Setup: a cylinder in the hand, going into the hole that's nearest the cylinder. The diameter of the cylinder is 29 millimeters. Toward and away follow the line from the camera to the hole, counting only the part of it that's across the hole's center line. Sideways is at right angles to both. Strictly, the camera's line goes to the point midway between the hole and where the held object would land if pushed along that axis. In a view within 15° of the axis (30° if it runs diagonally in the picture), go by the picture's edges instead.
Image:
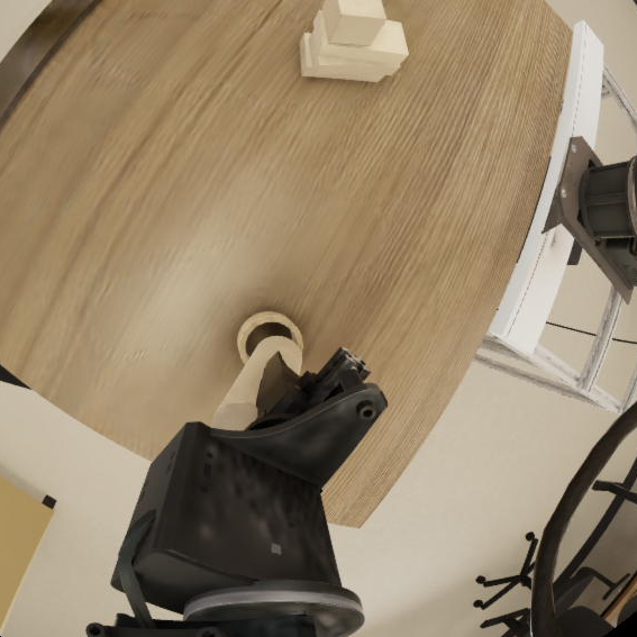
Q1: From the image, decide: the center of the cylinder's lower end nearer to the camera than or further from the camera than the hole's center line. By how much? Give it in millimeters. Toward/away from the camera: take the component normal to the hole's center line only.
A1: 4.3 mm further

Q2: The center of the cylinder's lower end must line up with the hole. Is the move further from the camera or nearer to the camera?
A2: nearer
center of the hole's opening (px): [271, 347]
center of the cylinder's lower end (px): [278, 358]
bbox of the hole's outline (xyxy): [245, 322, 296, 370]
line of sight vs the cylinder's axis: 21 deg
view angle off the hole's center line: 19 deg
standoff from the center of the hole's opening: 11.6 mm
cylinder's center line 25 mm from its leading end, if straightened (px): [286, 372]
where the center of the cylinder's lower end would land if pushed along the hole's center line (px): [274, 352]
